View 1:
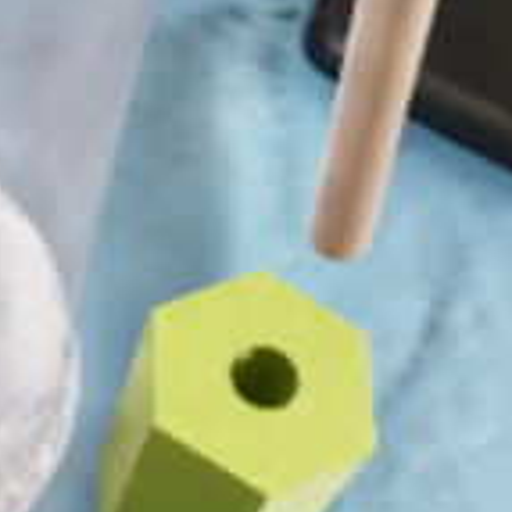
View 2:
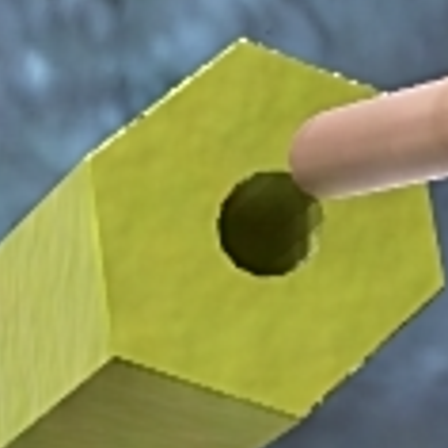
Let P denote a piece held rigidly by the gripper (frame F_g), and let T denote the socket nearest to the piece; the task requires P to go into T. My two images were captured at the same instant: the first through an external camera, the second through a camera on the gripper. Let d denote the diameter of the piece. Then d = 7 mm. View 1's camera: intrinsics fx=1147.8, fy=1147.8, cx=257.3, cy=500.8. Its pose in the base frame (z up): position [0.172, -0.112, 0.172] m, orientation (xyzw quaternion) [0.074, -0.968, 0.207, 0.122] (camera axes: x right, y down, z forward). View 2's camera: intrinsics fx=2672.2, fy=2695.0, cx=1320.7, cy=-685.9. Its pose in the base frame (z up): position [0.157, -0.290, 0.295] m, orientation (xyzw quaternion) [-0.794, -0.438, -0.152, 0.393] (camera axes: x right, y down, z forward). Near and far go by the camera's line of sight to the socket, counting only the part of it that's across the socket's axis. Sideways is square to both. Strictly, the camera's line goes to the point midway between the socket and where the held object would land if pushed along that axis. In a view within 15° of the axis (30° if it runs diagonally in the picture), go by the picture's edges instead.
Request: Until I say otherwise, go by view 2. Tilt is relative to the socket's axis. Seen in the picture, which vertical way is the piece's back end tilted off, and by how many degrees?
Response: Down, 12°
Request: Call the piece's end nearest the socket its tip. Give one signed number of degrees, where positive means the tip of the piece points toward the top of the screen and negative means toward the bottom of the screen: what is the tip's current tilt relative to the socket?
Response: 12
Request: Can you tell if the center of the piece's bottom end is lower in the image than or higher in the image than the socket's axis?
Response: Lower
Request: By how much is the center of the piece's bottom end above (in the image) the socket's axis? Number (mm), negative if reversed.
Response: -2
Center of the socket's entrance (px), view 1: (264, 377)
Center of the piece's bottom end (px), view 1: (336, 241)
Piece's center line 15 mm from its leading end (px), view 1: (363, 133)
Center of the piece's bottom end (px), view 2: (329, 155)
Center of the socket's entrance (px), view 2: (271, 223)
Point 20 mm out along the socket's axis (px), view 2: (350, 158)
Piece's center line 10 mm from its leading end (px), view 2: (368, 146)
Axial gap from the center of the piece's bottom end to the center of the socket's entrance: 25 mm
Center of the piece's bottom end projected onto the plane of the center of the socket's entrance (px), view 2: (230, 238)
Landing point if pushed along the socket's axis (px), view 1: (273, 354)
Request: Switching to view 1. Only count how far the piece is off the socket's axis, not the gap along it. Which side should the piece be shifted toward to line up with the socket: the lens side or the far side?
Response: the lens side
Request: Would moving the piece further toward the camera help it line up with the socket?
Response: Yes
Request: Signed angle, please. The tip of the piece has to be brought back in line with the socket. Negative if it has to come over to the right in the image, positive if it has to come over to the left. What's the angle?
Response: 11°
